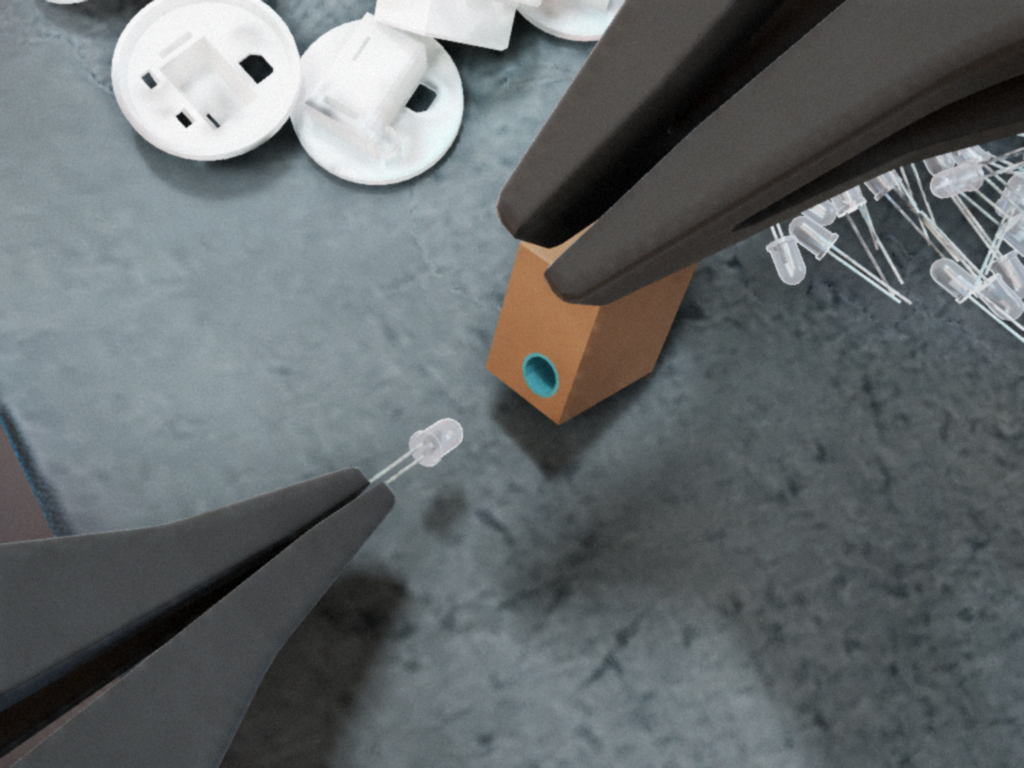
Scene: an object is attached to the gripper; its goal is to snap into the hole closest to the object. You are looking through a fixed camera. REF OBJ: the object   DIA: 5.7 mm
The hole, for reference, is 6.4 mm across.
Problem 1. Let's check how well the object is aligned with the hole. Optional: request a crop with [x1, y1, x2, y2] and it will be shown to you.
[240, 260, 590, 610]
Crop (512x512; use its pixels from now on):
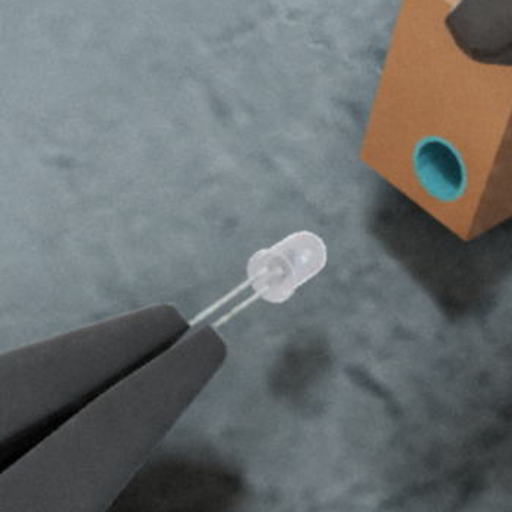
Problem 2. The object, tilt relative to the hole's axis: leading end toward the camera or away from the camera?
away
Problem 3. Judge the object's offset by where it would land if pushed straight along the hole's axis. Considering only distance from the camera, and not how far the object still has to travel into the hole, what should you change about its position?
Move it closer to the camera
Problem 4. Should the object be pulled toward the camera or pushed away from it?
pulled
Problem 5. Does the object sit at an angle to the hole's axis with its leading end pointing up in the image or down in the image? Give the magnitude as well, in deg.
up, 4°
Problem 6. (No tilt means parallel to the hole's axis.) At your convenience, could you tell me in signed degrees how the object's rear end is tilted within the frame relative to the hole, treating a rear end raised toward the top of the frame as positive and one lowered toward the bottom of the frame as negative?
-4°
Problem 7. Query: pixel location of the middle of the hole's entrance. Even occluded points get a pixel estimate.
(439, 168)
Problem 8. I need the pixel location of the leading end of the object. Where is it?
(316, 245)
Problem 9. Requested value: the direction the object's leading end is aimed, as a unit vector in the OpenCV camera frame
[0.53, -0.35, 0.78]
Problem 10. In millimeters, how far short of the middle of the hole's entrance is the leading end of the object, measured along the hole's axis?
12.4 mm
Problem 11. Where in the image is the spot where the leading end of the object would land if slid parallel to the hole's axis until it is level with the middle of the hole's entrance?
(392, 205)
